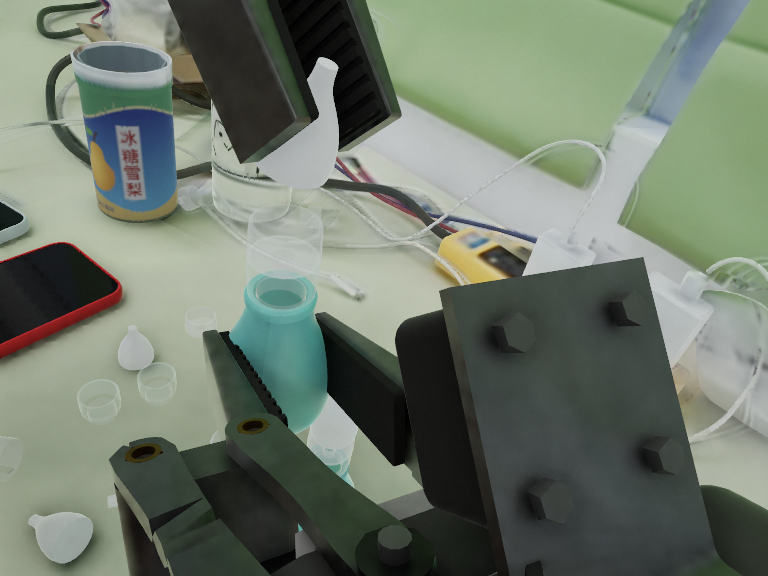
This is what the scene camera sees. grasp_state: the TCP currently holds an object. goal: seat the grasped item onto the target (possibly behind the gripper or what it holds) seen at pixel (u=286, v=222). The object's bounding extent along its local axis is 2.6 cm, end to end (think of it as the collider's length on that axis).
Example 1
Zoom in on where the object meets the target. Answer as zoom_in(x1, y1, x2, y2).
zoom_in(140, 20, 420, 300)
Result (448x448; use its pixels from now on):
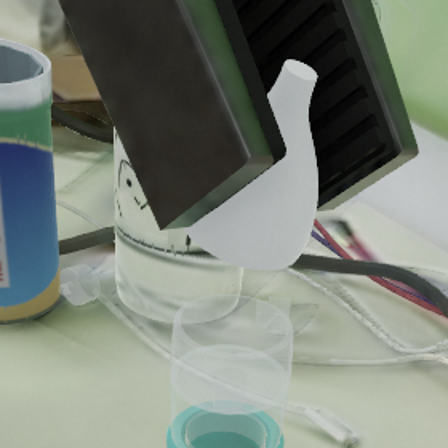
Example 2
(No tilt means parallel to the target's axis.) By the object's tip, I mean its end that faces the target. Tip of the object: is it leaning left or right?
Left.
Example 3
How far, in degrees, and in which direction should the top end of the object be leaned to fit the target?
13° to the left
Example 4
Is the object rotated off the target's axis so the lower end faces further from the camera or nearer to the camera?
further
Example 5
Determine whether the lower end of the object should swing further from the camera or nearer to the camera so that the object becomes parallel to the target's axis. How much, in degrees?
nearer, 8°
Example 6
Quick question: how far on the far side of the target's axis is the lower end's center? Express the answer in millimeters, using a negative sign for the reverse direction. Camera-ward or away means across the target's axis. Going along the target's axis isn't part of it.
+0.3
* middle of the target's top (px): [234, 323]
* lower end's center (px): [240, 227]
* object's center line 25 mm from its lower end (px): [298, 77]
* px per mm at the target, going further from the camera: 3.4
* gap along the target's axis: 16.9 mm
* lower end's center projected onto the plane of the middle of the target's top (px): [232, 322]
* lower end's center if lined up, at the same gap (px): [242, 228]
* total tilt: 15°
